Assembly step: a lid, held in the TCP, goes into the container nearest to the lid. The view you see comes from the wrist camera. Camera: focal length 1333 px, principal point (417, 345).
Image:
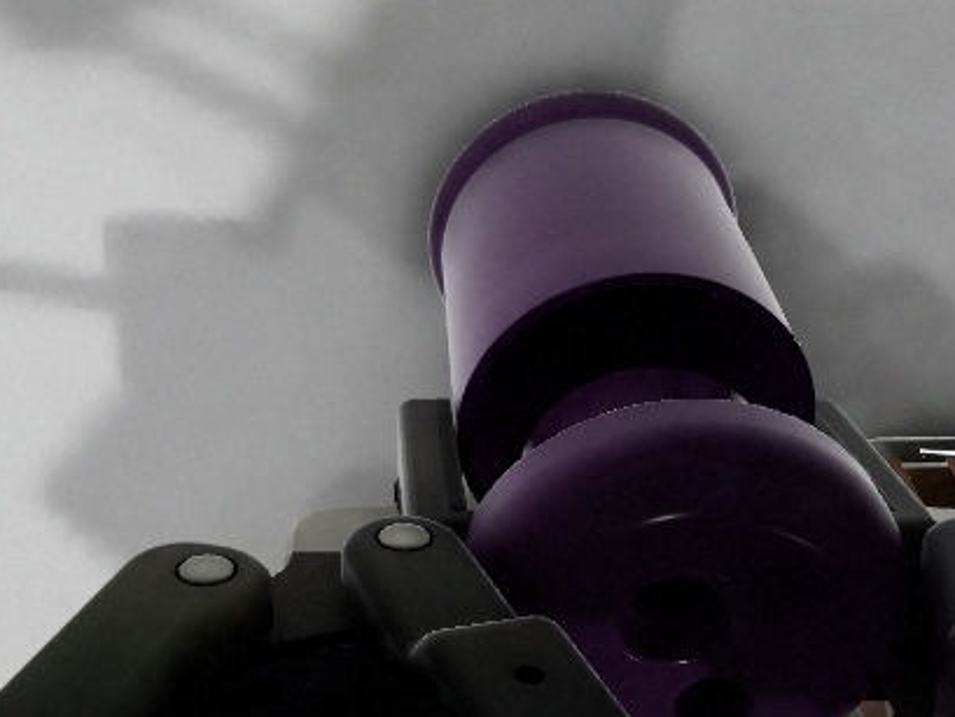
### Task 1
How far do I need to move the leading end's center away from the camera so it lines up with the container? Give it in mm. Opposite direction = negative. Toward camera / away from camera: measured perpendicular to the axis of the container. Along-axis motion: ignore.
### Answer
-2.6
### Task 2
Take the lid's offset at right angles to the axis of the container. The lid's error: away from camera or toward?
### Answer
Away from the camera.
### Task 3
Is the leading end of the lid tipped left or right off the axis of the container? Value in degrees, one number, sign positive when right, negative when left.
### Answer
1
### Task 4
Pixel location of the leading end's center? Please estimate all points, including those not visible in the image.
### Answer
(643, 470)
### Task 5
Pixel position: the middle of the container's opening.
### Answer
(635, 431)
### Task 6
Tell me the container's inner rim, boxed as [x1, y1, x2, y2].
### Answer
[469, 285, 802, 559]
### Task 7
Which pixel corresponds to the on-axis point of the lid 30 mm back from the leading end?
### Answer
(692, 658)
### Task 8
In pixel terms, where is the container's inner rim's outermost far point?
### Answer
(669, 554)
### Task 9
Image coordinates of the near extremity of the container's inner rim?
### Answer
(596, 291)
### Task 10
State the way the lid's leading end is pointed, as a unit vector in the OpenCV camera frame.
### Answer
[-0.02, -0.53, 0.84]
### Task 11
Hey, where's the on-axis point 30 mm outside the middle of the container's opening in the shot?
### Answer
(683, 603)
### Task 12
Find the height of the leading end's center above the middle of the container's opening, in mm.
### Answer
4.3 mm
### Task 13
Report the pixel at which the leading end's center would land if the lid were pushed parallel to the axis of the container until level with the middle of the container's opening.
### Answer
(637, 449)
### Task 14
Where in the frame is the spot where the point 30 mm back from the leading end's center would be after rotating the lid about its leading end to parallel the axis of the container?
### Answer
(694, 653)
